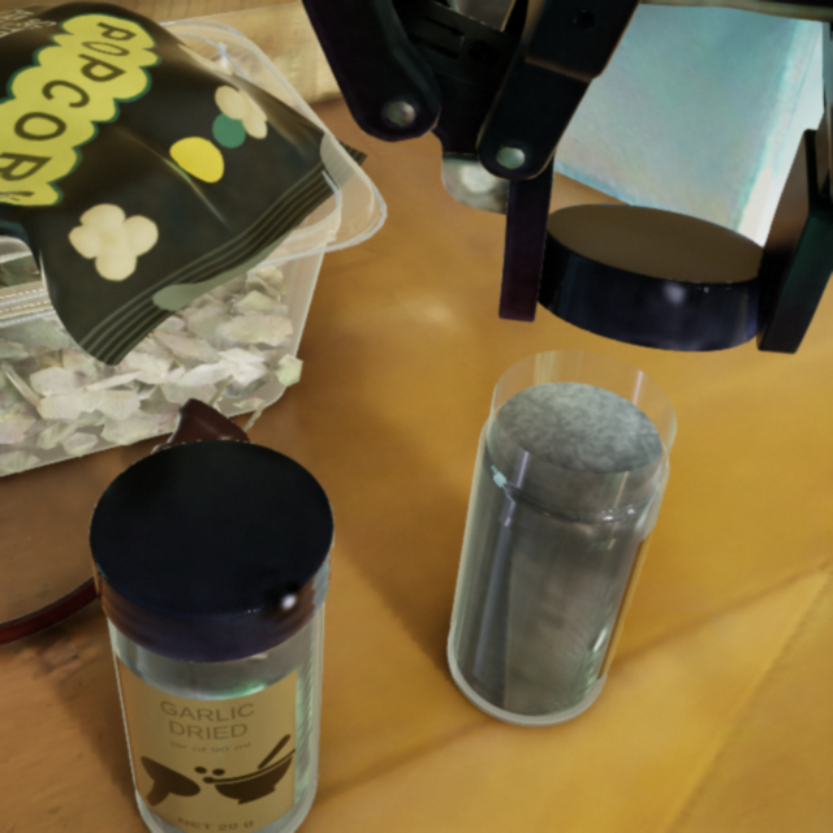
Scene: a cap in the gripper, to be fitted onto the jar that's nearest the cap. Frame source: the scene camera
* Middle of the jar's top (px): (577, 437)
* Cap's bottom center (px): (643, 303)
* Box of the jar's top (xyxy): [494, 382, 661, 498]
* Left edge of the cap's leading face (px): (531, 280)
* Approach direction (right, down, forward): [-0.08, 0.74, 0.67]
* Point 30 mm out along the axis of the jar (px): (603, 327)
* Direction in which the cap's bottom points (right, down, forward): [-0.12, 0.88, 0.46]
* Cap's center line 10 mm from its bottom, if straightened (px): (654, 261)
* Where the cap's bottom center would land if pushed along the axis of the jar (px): (607, 444)
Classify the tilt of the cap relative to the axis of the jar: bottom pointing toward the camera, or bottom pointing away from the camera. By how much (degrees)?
Toward, 15°
